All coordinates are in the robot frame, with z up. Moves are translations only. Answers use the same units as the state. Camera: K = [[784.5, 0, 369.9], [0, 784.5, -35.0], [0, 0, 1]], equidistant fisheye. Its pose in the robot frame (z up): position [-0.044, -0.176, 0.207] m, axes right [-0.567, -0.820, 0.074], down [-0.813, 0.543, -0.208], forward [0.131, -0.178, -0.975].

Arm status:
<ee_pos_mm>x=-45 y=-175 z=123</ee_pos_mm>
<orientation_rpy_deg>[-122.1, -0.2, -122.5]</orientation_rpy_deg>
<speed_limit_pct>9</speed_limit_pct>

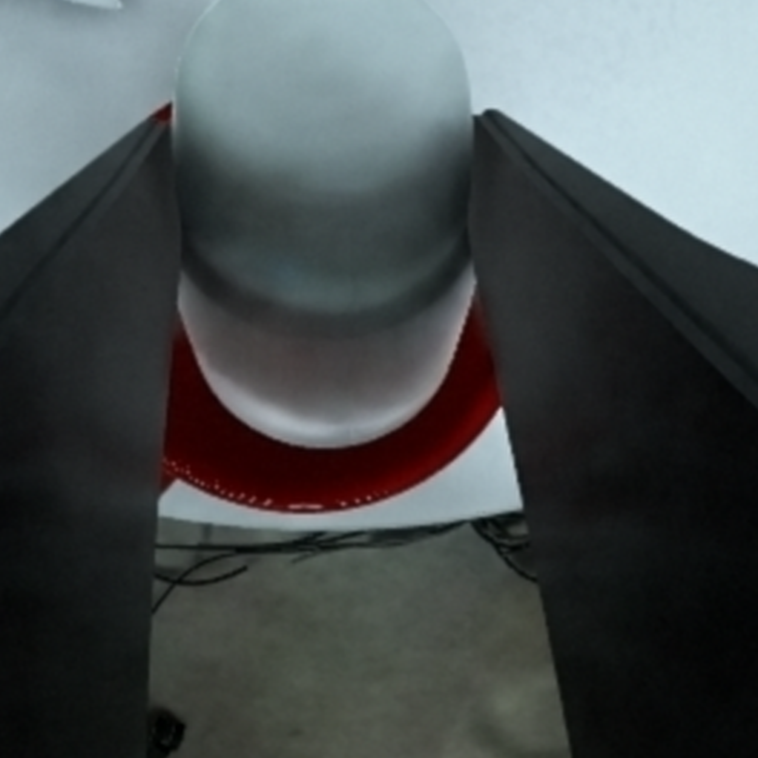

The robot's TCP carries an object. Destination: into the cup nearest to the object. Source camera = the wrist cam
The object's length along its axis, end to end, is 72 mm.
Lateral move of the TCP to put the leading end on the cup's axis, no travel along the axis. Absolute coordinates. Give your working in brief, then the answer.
Now at x=-45 y=-175 z=123
Move by x=1 y=4 z=0
x: -45 + 1 = -44
y: -175 + 4 = -171
z: 123 + 0 = 123
=> x=-44 y=-171 z=123
